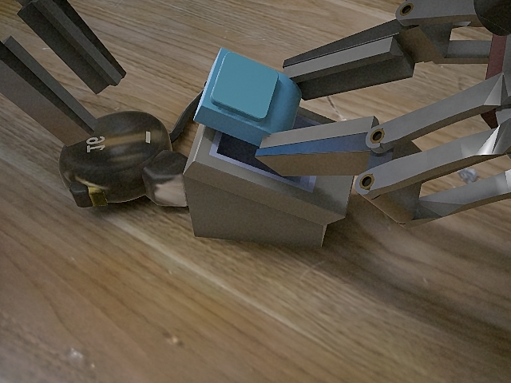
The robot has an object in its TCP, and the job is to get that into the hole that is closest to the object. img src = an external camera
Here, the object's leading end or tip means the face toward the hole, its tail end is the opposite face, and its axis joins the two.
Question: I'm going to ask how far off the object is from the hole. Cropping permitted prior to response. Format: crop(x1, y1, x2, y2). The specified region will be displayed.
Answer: crop(100, 20, 350, 270)
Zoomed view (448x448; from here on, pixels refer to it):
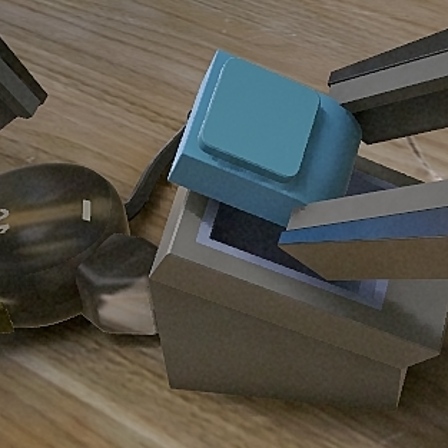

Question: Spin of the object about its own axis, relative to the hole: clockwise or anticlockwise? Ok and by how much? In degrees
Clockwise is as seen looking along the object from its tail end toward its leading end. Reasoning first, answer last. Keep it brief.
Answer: Across its leading end, its midline runs from (184, 130) to (343, 194)
Matched to the hole, that would run from (184, 131) to (343, 193)
So it's rolled about 1° clockwise
Answer: 1° clockwise

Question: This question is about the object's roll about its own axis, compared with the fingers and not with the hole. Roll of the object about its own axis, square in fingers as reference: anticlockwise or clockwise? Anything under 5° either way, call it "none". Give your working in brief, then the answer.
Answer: Across its leading end, its midline runs from (184, 130) to (343, 194)
Square in the fingers, that would run from (184, 130) to (343, 195)
So it's rolled about 0°
Answer: none

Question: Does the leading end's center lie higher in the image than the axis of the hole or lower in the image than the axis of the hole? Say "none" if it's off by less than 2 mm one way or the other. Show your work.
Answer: Leading end at (265, 163), hole at (307, 215)
Gap along the axis ≈ 5.7 mm
Pushed straight in, it lands at (259, 170)
Its miss has a component of 39.7 px toward the top of the picture
Scale that way ≈ 3.35 px/mm
Offset = 39.7 / 3.35 = 11.9 mm
Answer: Higher

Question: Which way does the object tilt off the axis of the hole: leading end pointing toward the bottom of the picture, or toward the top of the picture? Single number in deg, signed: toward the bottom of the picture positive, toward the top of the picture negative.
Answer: +1
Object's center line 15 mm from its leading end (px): (281, 141)
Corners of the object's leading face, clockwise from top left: (201, 82), (356, 146), (329, 244), (166, 181)
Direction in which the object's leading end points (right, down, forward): [-0.29, 0.24, 0.92]
